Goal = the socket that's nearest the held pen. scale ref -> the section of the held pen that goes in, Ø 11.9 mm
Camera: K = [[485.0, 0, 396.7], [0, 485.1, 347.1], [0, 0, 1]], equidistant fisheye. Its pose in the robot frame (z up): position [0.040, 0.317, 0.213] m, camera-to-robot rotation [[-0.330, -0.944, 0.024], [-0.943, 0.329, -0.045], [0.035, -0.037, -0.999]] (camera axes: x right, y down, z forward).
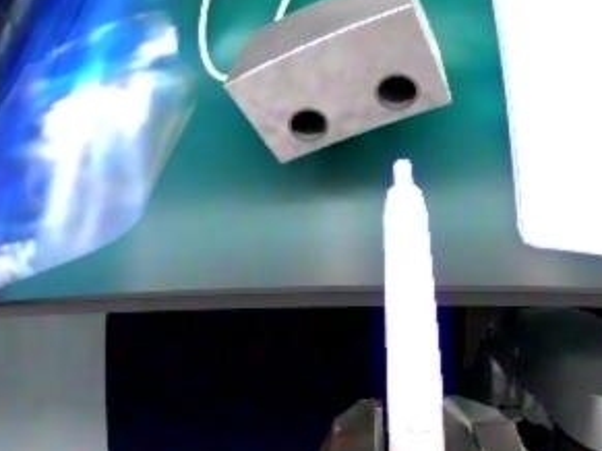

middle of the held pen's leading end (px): [402, 165]
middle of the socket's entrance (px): [397, 92]
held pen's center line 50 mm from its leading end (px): [409, 298]
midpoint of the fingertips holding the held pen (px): [414, 406]
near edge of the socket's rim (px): [396, 75]
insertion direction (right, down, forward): [-0.03, -0.86, 0.51]
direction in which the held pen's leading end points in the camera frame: [-0.03, -0.88, 0.48]
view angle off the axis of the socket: 29.0 deg
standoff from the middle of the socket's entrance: 37.3 mm
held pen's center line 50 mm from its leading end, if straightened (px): [410, 293]
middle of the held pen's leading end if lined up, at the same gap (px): [400, 150]
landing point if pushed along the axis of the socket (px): [398, 105]

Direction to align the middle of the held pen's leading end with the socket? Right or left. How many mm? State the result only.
left, 0.2 mm

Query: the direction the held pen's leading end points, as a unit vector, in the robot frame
[0.85, -0.28, -0.45]

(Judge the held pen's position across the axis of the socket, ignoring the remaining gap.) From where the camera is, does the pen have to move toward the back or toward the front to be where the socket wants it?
front

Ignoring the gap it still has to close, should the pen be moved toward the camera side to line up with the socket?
Yes

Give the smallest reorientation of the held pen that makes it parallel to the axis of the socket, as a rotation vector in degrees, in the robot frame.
[1, 2, 0]

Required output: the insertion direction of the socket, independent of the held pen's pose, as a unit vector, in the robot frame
[0.83, -0.28, -0.48]

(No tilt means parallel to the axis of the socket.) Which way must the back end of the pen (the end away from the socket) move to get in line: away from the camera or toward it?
Toward it

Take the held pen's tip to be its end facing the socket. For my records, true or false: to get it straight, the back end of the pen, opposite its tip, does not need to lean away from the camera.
True
